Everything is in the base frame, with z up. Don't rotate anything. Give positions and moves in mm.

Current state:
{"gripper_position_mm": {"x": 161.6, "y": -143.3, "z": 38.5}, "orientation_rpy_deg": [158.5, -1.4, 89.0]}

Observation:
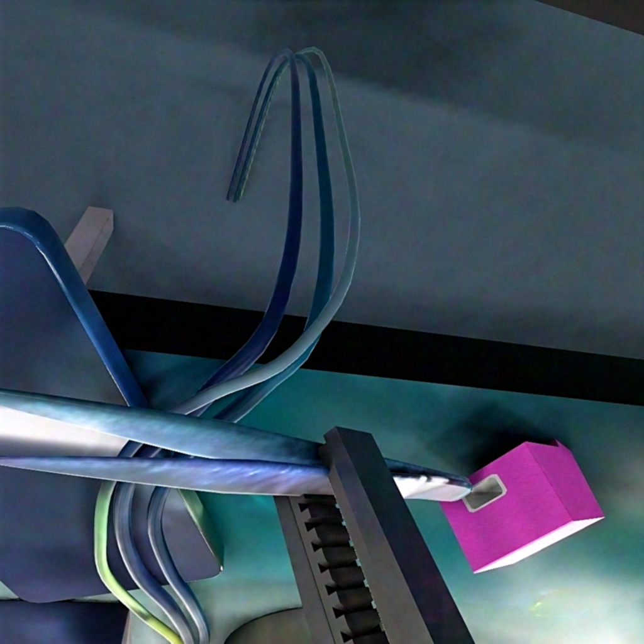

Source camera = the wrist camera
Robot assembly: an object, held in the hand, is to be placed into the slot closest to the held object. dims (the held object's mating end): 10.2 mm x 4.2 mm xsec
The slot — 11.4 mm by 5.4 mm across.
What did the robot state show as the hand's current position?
{"x": 161.6, "y": -143.3, "z": 38.5}
